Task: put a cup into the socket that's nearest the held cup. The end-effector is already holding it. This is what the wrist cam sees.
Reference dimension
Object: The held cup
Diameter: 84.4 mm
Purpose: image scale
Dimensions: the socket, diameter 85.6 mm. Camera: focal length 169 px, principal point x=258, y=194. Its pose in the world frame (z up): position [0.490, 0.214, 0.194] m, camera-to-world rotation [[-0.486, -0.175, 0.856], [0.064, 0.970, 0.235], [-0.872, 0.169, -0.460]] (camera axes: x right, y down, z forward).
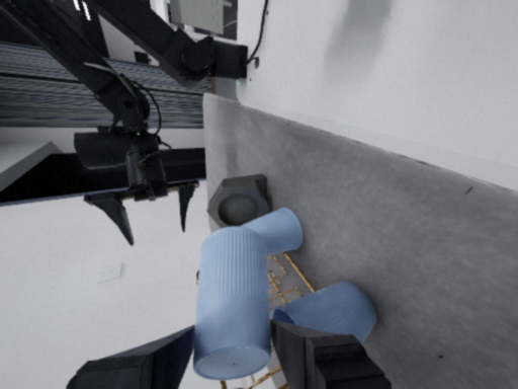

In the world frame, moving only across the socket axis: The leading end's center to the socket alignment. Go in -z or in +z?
-z
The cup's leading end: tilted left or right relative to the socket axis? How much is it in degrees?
0°
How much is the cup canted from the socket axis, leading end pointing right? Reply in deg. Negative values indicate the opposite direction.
0
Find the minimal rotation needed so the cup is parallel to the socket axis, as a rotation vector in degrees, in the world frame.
[-1, 1, -3]
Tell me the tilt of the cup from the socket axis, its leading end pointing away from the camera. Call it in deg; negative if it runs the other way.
3
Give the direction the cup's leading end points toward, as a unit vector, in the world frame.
[0.89, -0.24, -0.38]
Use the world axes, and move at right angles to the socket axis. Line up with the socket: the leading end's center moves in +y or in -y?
+y
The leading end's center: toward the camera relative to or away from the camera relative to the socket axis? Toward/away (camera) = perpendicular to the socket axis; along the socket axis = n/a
Toward
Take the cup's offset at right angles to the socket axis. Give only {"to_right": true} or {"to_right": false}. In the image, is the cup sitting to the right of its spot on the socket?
{"to_right": false}
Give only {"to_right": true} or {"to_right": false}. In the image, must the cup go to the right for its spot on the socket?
{"to_right": true}
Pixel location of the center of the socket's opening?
x=238, y=211
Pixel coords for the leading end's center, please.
x=234, y=252
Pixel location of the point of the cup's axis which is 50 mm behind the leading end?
x=234, y=289
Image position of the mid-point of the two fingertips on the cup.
x=234, y=324
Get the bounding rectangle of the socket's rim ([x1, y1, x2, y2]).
[217, 193, 259, 227]
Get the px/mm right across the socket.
0.5
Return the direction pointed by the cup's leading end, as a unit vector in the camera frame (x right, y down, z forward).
[-0.12, -0.46, 0.88]
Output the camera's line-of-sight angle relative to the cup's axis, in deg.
46°
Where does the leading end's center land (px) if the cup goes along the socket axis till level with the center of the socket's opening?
x=235, y=197
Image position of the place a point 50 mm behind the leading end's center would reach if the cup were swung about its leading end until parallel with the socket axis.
x=233, y=291
